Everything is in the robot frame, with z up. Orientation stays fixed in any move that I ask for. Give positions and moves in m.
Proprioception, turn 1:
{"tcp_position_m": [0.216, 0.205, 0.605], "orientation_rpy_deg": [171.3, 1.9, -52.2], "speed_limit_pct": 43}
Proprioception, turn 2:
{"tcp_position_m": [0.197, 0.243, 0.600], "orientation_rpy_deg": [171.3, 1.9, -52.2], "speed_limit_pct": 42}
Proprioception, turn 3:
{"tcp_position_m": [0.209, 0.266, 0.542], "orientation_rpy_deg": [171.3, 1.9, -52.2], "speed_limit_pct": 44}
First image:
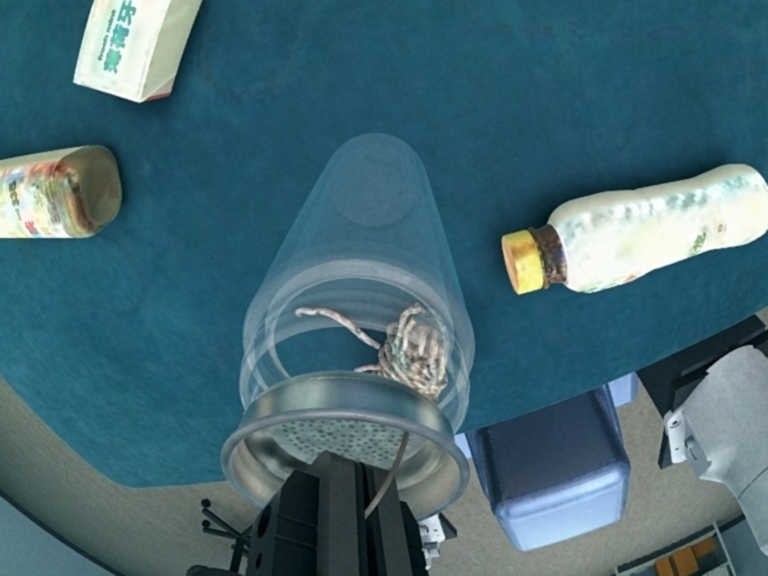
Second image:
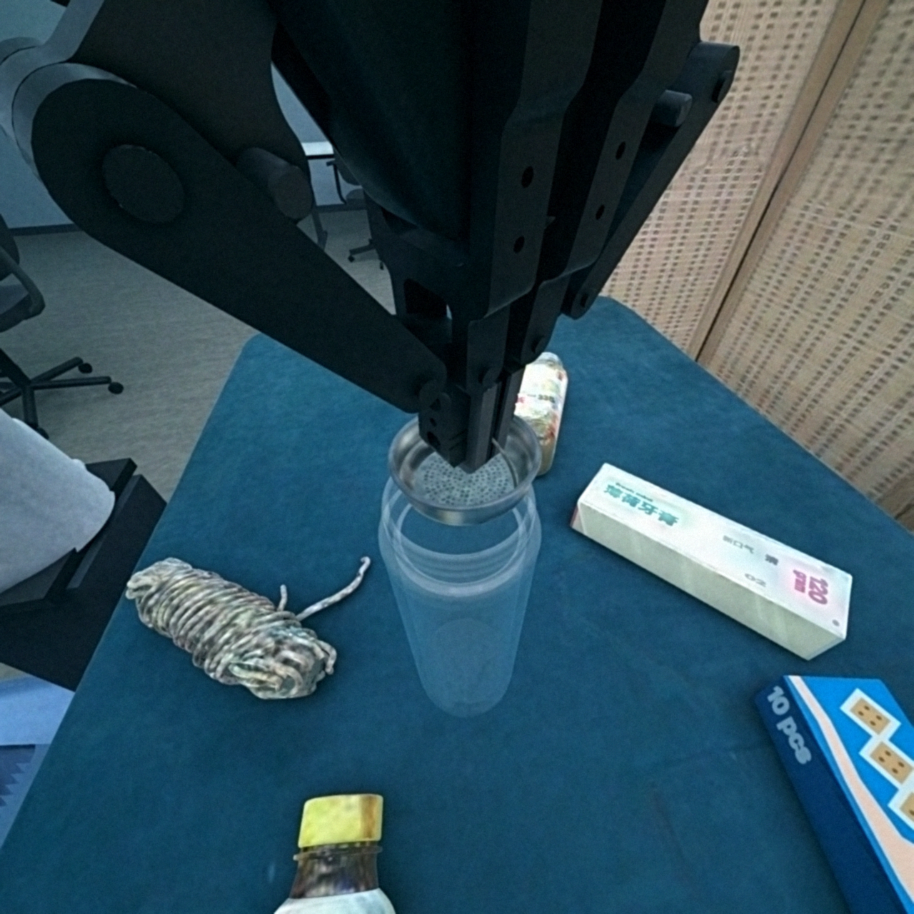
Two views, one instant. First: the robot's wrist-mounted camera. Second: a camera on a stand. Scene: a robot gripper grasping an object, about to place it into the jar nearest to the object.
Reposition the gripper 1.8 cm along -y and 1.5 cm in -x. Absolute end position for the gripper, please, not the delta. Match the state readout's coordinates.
[0.194, 0.248, 0.542]
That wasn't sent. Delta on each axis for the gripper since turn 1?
[-0.007, 0.061, -0.063]
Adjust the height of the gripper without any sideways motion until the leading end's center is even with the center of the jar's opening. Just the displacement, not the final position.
[0.000, 0.000, -0.008]
